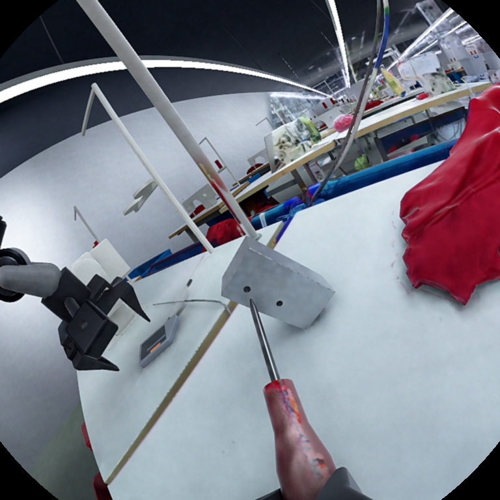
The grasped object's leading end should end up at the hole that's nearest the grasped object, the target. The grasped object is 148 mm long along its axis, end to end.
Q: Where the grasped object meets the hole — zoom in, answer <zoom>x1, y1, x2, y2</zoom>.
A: <zoom>210, 250, 310, 350</zoom>
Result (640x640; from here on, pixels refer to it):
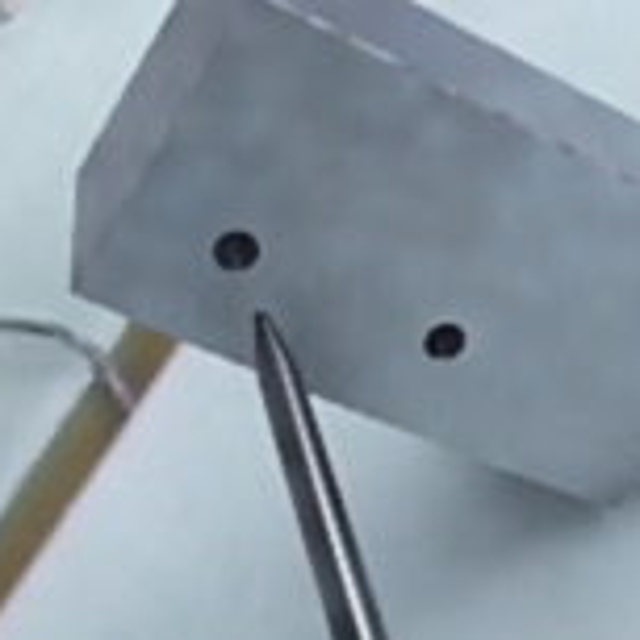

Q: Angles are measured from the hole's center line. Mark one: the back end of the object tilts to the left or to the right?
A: right

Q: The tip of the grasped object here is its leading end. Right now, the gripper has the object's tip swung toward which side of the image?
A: Left

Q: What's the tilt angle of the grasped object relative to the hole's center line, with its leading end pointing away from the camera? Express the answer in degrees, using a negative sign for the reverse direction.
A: -3

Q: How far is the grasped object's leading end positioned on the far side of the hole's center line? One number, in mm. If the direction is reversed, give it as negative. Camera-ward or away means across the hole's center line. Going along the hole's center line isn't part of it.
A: 8.0

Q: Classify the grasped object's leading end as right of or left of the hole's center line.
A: right
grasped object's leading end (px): [260, 317]
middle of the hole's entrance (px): [236, 251]
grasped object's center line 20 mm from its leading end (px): [293, 425]
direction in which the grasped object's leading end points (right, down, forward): [-0.17, -0.38, 0.91]
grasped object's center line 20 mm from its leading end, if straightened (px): [278, 418]
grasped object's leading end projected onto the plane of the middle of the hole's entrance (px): [258, 306]
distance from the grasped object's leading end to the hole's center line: 8.2 mm
